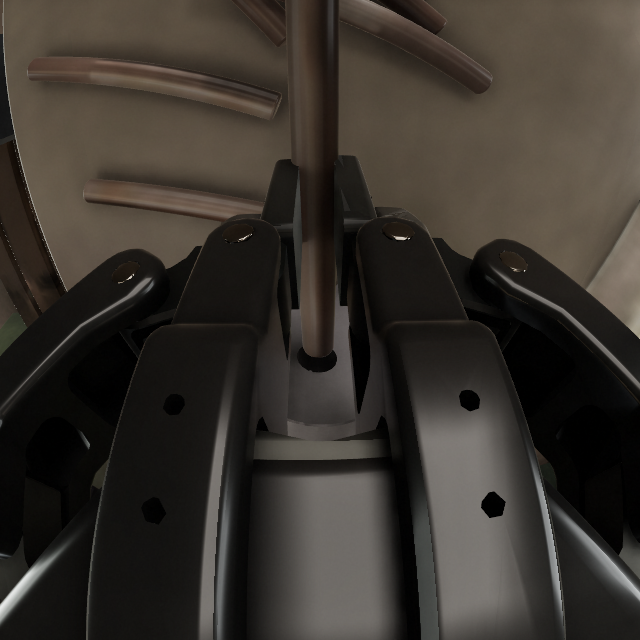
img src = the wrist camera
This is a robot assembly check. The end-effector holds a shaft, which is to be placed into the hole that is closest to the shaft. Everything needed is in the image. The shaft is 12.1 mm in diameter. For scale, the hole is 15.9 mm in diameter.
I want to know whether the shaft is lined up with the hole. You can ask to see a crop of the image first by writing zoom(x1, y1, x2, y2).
zoom(220, 260, 380, 420)
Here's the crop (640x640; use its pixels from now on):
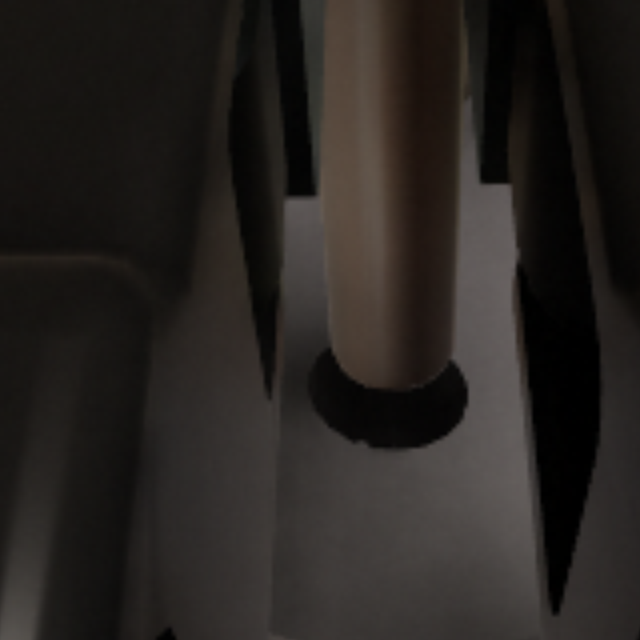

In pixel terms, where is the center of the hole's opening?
(388, 388)

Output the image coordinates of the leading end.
(393, 347)

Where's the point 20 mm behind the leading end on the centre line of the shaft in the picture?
(390, 194)

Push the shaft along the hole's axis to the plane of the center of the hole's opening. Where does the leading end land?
(389, 376)

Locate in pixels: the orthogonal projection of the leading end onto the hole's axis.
(393, 359)

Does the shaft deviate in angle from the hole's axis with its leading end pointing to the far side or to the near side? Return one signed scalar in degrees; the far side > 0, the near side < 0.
4

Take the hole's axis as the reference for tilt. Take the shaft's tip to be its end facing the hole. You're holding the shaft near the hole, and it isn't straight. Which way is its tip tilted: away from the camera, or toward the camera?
away

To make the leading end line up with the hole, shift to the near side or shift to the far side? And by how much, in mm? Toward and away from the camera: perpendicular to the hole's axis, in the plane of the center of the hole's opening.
1.6 mm to the near side

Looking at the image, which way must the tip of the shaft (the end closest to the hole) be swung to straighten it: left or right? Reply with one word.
left

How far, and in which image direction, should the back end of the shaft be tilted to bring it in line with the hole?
7° to the right

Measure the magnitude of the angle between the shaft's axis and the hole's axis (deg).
7
